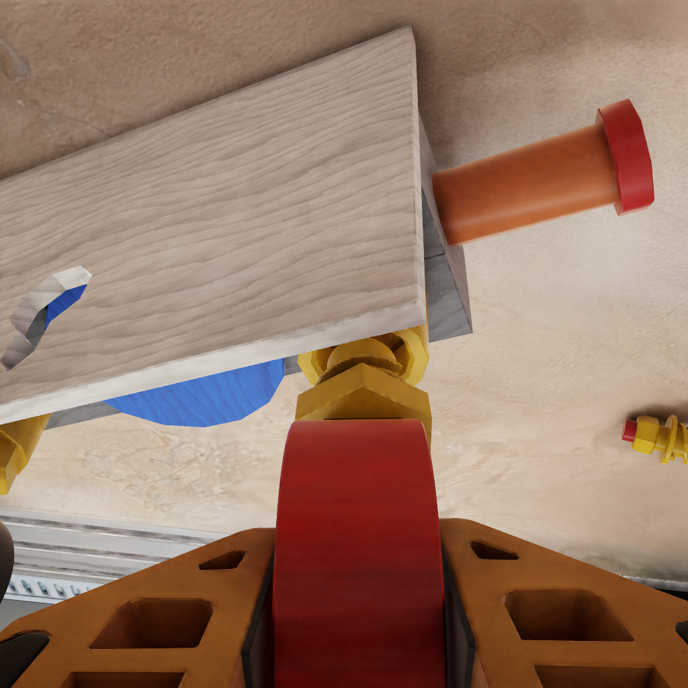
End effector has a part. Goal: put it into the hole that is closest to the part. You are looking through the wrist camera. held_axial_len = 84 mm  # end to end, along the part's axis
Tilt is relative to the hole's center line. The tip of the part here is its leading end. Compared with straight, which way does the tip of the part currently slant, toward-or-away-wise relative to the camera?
Away from the camera
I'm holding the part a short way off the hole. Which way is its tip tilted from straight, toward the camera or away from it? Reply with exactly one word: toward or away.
away
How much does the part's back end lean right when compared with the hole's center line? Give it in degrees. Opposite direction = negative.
2
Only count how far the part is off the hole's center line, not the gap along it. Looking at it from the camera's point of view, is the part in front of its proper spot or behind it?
front
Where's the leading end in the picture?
[361, 362]
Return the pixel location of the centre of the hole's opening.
[362, 361]
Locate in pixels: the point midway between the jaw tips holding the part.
[359, 548]
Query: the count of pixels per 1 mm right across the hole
4.4
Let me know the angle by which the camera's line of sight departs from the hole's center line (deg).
46 degrees
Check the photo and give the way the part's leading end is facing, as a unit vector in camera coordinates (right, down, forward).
[0.01, -0.51, 0.86]
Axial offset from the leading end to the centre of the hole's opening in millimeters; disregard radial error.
4.2 mm
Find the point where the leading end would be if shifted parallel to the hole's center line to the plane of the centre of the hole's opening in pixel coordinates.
[362, 349]
